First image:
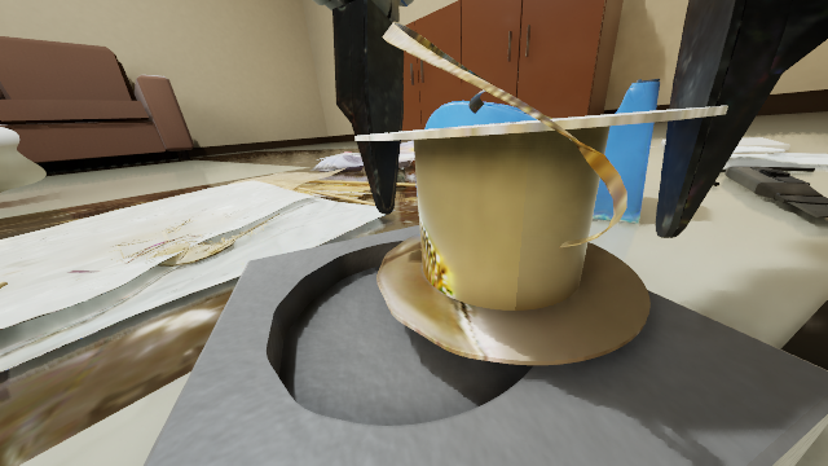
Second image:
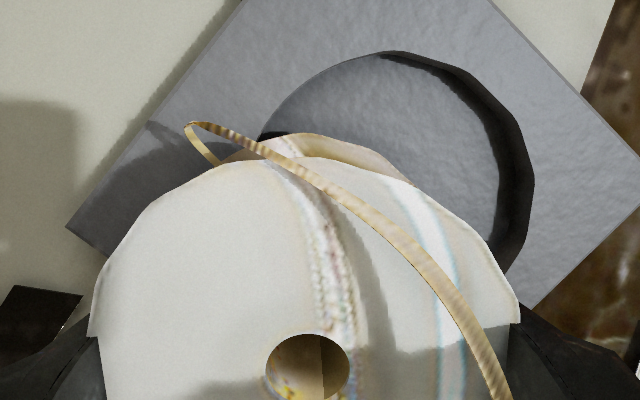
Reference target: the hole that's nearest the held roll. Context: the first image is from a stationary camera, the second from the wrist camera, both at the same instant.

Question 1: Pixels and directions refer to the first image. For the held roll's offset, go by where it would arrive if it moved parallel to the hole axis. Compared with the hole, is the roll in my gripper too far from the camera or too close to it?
It's too far from the camera.
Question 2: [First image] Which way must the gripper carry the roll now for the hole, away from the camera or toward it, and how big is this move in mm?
Toward the camera, 9 mm.
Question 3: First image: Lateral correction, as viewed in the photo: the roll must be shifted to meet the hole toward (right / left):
Left
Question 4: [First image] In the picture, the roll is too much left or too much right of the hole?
Too much right
